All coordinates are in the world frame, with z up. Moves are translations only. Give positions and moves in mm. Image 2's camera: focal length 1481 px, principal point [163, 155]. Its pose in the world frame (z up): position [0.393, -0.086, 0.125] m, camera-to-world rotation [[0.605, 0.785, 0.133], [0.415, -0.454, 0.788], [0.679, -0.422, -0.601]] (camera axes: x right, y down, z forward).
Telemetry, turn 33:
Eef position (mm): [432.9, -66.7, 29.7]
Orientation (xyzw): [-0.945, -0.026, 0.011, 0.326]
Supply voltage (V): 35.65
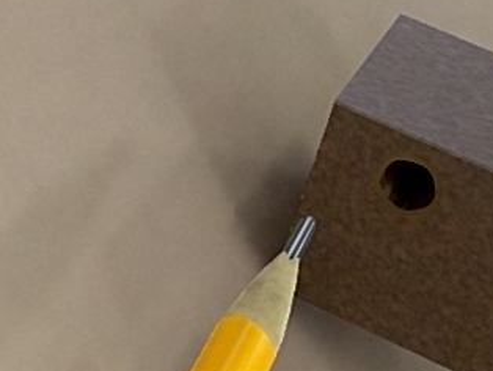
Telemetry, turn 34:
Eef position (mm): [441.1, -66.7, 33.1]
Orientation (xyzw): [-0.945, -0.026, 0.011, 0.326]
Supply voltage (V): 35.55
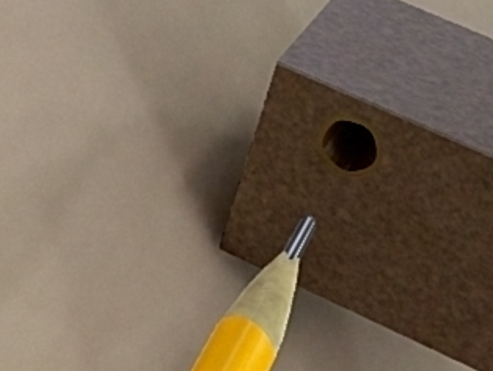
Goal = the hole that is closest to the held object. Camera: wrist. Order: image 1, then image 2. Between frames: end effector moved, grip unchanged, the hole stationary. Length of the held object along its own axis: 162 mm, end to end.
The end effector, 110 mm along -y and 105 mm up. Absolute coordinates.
[441.1, -176.7, 138.1]
